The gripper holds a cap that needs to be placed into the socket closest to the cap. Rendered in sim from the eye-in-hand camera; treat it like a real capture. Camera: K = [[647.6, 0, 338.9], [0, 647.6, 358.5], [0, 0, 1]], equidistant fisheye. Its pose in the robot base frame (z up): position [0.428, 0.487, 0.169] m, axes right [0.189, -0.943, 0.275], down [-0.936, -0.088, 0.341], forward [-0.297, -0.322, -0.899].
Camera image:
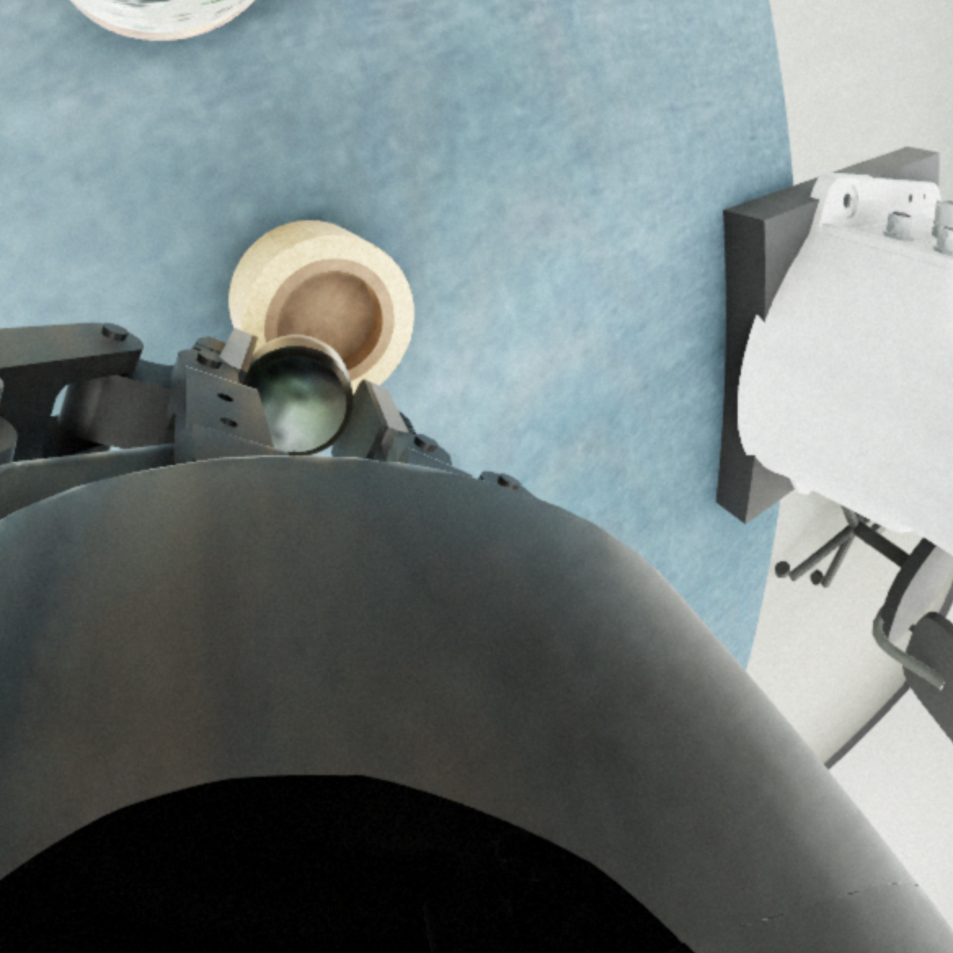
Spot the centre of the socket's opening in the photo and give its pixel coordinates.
[331, 324]
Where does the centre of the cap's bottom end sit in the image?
[295, 388]
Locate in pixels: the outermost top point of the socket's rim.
[330, 271]
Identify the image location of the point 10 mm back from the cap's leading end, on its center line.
[295, 400]
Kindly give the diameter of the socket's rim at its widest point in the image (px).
109 px
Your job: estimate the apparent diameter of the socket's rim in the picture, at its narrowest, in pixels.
99 px
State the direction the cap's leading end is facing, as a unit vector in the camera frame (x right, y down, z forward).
[-0.08, -0.27, 0.96]
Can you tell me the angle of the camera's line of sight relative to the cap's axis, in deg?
18°
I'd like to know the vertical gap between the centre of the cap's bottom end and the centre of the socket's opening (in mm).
15 mm
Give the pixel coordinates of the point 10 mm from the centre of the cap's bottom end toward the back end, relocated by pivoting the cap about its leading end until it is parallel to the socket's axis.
[303, 403]
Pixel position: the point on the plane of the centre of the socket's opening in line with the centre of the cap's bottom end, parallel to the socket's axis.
[283, 368]
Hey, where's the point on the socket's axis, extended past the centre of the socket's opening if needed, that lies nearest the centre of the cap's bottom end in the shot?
[346, 341]
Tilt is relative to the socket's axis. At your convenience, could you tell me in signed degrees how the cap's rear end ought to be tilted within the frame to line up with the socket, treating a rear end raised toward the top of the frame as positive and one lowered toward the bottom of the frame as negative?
-5°
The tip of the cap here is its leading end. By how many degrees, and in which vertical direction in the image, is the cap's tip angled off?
5° down
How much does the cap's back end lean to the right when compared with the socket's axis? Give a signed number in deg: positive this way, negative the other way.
-12
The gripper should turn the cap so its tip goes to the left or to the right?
So the tip goes to the left.
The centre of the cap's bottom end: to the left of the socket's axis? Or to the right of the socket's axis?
left
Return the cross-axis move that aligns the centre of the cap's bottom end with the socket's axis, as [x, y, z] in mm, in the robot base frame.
[14.6, -11.8, 0.0]
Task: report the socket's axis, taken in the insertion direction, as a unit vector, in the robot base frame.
[0.00, 0.00, -1.00]
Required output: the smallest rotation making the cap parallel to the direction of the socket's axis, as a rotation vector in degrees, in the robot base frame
[12, -2, 0]
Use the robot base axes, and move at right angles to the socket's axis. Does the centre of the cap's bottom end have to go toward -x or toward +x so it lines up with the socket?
+x
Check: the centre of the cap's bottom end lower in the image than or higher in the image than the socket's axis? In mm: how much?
lower, 12 mm
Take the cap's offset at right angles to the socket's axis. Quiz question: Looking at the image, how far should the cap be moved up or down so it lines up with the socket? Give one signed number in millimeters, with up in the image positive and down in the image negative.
+12 mm
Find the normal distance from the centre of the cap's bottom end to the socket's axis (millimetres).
19 mm
